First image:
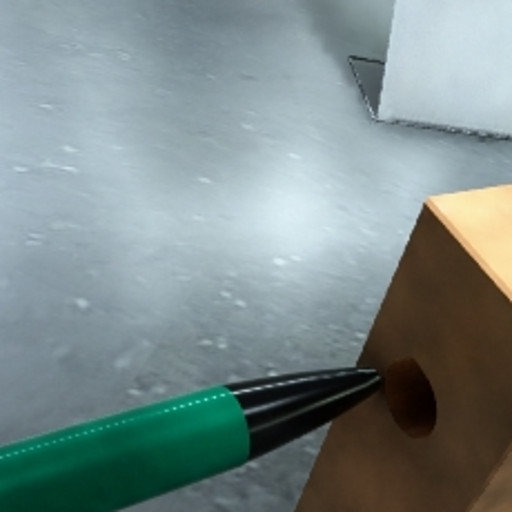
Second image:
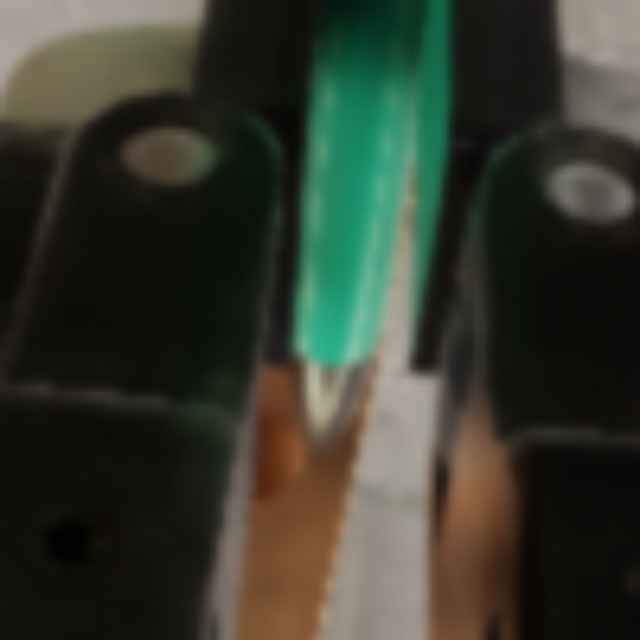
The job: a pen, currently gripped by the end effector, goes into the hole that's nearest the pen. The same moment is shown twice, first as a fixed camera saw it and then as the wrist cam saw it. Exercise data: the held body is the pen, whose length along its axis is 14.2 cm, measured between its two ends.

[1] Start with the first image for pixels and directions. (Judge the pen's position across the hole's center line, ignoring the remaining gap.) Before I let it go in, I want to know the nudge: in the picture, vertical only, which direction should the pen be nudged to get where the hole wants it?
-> Down
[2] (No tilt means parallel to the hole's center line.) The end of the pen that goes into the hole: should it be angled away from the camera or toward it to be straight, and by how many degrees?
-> Toward the camera, 2.5°
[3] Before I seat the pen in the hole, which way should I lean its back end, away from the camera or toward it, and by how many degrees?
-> Away from the camera, by 2.5 degrees.
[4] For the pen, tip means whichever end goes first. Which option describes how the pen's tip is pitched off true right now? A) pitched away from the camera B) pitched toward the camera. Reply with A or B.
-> A
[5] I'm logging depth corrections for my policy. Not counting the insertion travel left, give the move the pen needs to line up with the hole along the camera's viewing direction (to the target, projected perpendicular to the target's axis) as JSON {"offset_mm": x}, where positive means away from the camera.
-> {"offset_mm": -6}
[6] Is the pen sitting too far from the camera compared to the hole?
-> Yes
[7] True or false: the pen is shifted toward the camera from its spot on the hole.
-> False
